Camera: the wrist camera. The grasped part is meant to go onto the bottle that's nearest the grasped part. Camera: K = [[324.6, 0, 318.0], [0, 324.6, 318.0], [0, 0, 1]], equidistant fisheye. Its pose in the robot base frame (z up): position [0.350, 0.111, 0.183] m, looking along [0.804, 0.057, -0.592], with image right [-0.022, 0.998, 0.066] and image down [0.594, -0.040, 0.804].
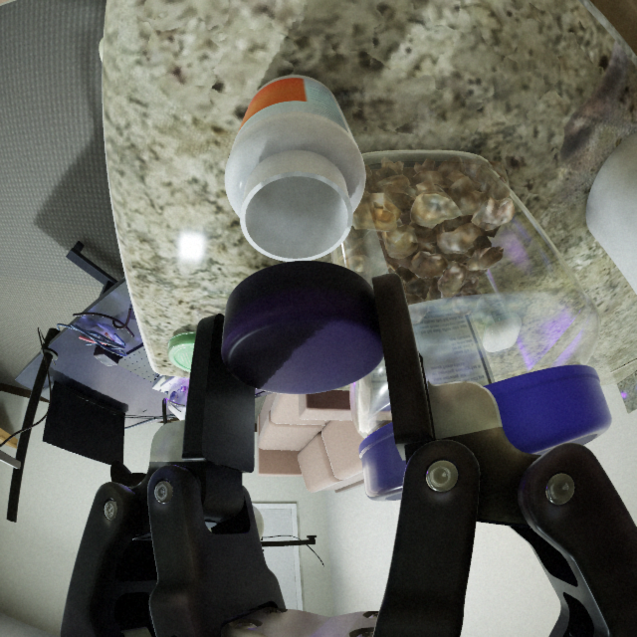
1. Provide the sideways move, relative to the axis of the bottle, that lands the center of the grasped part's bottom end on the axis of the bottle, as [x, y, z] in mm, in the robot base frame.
[-9.5, -0.5, 0.0]
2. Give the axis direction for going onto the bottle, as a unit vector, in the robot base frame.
[0.00, 0.00, -1.00]
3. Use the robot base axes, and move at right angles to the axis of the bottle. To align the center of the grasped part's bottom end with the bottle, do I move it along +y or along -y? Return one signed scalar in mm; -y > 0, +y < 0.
0.5
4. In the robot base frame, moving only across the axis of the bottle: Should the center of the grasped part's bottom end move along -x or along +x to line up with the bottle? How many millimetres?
-x, 9.5 mm
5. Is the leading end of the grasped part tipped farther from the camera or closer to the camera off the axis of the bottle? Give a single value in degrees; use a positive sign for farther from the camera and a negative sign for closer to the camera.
0
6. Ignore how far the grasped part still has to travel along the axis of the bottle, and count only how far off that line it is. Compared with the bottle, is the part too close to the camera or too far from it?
Too far
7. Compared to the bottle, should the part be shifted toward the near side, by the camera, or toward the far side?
Toward the near side, 9.5 mm.
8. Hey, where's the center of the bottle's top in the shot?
(296, 221)
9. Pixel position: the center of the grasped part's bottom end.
(301, 314)
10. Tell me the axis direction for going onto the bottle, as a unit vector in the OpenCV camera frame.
[-0.07, -0.80, 0.59]
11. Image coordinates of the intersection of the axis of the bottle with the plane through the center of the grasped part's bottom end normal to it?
(298, 290)
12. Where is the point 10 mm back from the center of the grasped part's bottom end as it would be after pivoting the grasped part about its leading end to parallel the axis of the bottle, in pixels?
(303, 346)
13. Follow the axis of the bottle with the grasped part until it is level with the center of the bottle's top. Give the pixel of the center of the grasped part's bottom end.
(298, 245)
